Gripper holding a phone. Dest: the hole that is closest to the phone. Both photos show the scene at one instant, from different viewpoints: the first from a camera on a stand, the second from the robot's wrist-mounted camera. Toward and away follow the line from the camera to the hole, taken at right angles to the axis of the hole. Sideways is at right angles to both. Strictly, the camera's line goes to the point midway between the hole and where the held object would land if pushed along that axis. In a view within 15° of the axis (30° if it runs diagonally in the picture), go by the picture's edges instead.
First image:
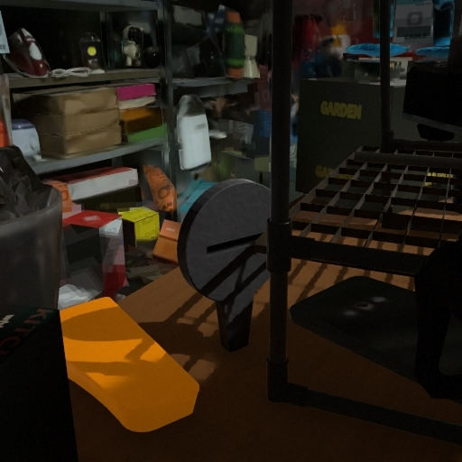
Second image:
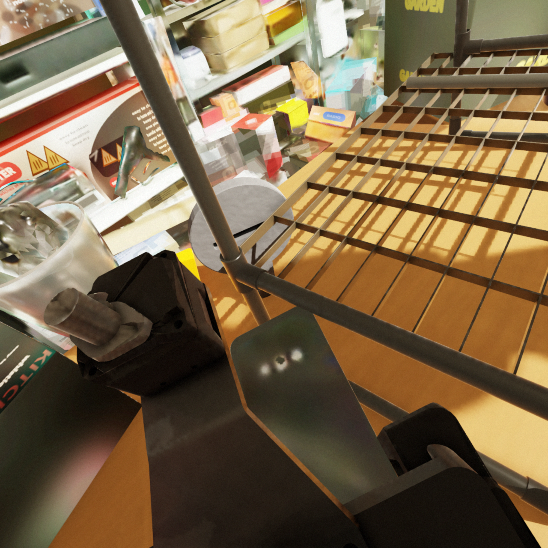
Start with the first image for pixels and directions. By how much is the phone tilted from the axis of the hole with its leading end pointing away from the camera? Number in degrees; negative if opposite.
7
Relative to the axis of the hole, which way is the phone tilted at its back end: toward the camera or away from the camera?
Toward
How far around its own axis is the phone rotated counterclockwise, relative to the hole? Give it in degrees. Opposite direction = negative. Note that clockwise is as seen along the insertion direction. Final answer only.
8
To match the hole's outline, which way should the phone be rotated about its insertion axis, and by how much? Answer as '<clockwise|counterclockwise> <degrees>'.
clockwise 8
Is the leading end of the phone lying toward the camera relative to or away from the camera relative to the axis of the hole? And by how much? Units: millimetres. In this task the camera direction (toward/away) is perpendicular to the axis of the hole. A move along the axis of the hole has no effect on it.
Toward, 13 mm
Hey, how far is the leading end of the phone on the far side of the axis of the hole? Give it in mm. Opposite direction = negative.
-13
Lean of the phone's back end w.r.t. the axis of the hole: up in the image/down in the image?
Up
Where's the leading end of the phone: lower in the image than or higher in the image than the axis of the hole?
Lower
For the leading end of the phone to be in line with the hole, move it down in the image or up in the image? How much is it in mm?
Up, 7 mm
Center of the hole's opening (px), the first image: (239, 243)
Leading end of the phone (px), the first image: (322, 295)
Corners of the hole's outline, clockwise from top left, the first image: (206, 246), (270, 230), (270, 240), (207, 257)
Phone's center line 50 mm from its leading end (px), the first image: (375, 316)
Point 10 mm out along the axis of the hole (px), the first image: (246, 246)
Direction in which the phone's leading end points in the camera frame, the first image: [-0.52, -0.15, 0.84]
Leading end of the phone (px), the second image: (269, 323)
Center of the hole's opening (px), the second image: (244, 233)
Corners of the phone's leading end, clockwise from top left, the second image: (233, 338), (300, 302), (304, 310), (238, 344)
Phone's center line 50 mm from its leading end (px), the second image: (286, 375)
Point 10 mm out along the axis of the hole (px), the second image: (247, 239)
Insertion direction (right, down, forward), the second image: [-0.34, -0.65, 0.68]
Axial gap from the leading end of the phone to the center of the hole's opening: 120 mm
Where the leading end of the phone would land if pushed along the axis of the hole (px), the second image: (231, 238)
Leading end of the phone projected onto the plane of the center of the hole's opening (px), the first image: (226, 245)
